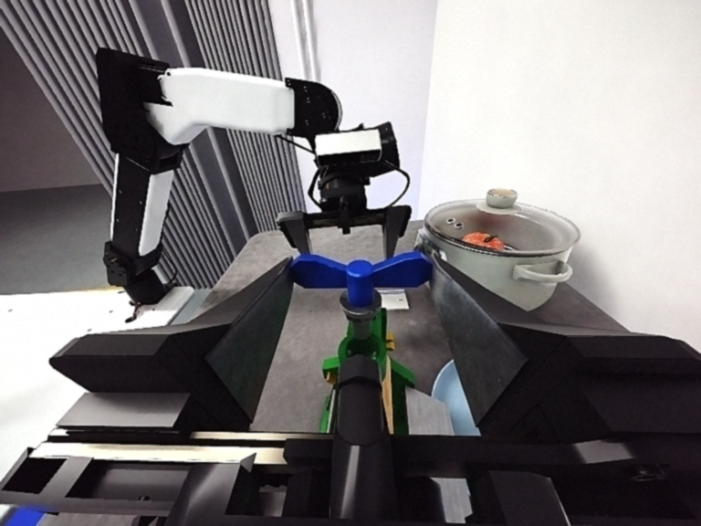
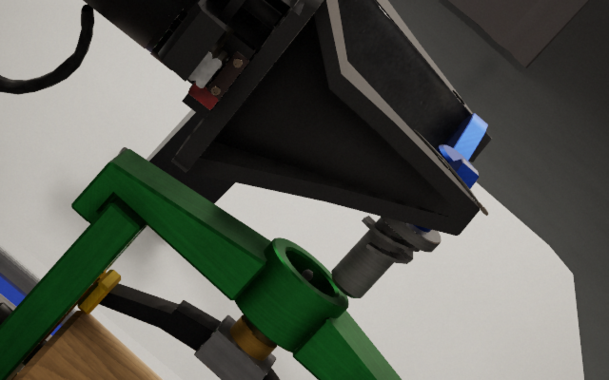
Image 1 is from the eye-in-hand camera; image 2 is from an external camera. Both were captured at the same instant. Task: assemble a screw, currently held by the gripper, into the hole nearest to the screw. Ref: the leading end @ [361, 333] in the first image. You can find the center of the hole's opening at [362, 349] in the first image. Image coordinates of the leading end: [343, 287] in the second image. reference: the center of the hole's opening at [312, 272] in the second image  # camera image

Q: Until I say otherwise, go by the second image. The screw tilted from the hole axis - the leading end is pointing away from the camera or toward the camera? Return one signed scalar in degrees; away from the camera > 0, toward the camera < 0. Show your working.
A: Leading end at [343, 287]
50 mm back along its center line: [455, 166]
If it were straight, that would be at [457, 166]
The difference has a component of 1.0 px toward the camera
At about 0.68 px/mm, that's 1.0 / 0.68 = 1.5 mm
Its tail end leans asin(1.5 / 50) = 2° that way, so its leading end points away from the camera
=> 2
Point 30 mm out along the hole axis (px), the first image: [359, 314]
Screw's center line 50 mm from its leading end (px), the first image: [360, 270]
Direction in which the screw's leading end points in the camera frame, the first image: [0.04, 0.83, 0.56]
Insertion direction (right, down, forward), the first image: [0.07, 0.84, 0.54]
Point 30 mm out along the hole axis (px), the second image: [379, 200]
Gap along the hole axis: 2.9 mm
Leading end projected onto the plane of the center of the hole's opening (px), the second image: [337, 294]
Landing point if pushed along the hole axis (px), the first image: [361, 336]
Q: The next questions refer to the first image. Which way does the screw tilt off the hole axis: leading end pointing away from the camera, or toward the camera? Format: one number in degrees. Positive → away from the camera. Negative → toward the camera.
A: 1
